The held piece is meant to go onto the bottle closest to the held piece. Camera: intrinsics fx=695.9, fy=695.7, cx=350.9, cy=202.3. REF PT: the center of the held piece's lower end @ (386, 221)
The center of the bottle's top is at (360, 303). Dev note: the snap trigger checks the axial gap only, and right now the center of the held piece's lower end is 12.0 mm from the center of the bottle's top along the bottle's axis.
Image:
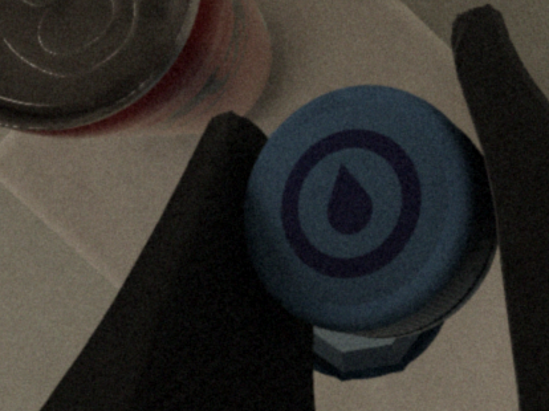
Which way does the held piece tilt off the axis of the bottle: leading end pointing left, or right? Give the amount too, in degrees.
right, 25°

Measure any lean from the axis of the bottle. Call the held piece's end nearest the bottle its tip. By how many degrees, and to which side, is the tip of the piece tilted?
25° to the right
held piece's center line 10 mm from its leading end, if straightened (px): (394, 232)

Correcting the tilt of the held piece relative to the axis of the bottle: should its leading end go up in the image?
yes

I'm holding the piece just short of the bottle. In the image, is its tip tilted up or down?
Down

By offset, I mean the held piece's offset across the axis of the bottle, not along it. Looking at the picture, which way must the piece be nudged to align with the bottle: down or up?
Down

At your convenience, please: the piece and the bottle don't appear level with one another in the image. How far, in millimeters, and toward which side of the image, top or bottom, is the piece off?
Toward the top, 14.5 mm
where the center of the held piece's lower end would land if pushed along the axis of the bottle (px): (379, 211)
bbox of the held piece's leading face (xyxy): [285, 111, 500, 337]
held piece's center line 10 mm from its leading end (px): (358, 207)
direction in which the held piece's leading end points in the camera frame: [0.39, 0.20, 0.90]
